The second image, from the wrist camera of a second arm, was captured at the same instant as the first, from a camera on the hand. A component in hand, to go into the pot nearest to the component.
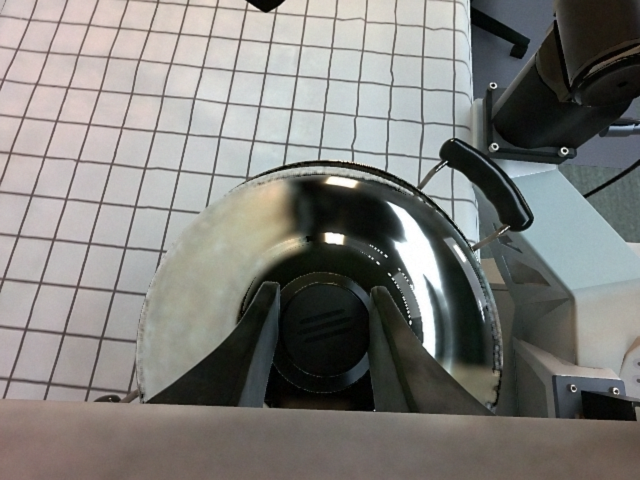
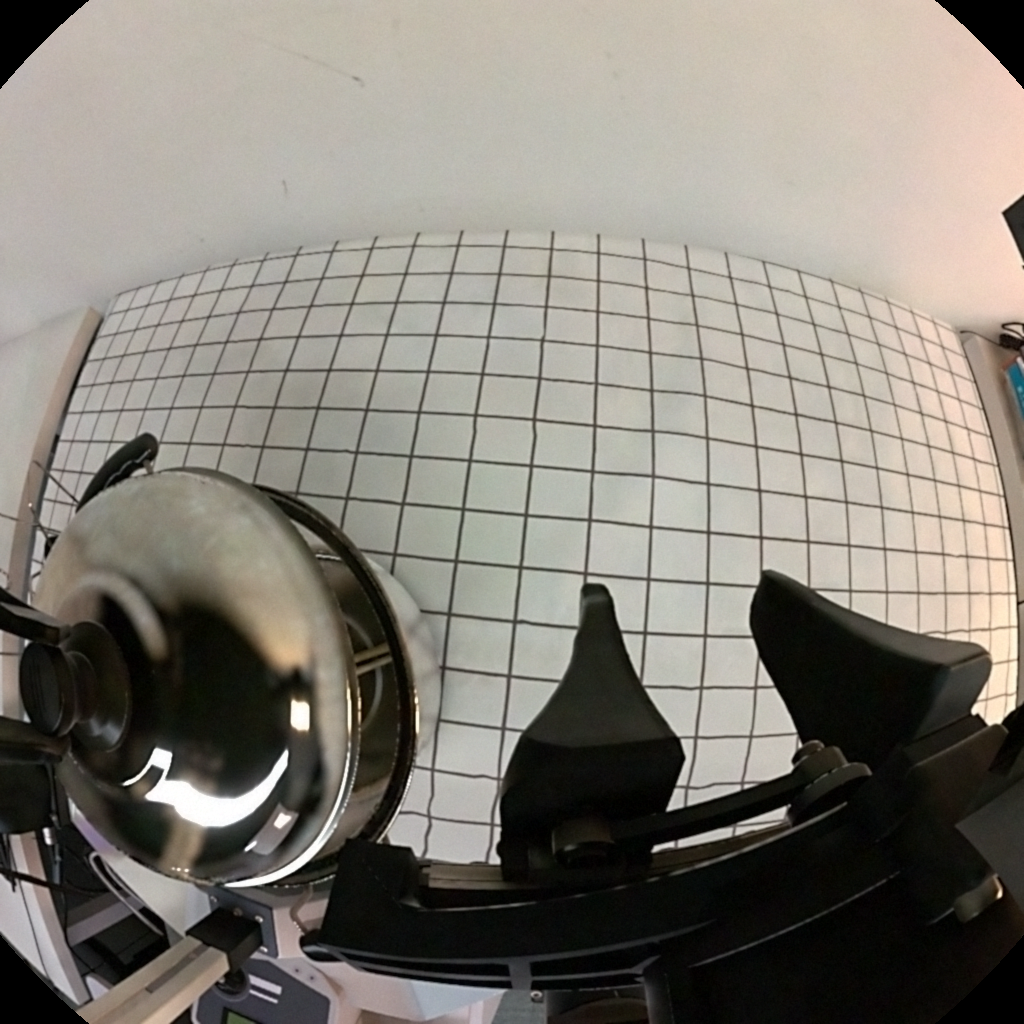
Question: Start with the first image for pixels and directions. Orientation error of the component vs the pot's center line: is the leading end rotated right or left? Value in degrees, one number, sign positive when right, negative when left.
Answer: -0.4

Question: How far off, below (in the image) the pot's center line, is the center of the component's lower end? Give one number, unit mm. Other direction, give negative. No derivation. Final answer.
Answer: 13.7

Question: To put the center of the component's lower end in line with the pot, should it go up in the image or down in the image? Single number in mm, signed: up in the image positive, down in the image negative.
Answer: 13.7

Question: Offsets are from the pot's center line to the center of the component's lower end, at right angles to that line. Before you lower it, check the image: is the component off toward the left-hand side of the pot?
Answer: Yes

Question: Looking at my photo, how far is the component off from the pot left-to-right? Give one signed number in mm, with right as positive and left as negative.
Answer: -4.8 mm

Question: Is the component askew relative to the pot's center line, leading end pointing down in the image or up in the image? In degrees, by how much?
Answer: 1.2° down
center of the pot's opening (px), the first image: [327, 310]
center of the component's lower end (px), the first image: [320, 331]
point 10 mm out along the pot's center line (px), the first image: [327, 309]
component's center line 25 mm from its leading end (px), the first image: [321, 329]
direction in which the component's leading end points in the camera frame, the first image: [-0.02, 0.28, 0.96]
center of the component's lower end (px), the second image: [162, 681]
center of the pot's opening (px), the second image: [212, 692]
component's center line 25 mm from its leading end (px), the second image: [127, 684]
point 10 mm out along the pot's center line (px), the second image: [201, 693]
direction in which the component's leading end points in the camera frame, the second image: [0.01, 0.25, 0.97]
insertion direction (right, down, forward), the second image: [0.03, 0.25, 0.97]
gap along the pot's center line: 25.3 mm
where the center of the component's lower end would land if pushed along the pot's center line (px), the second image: [193, 679]
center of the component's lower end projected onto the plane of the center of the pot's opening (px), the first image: [320, 331]
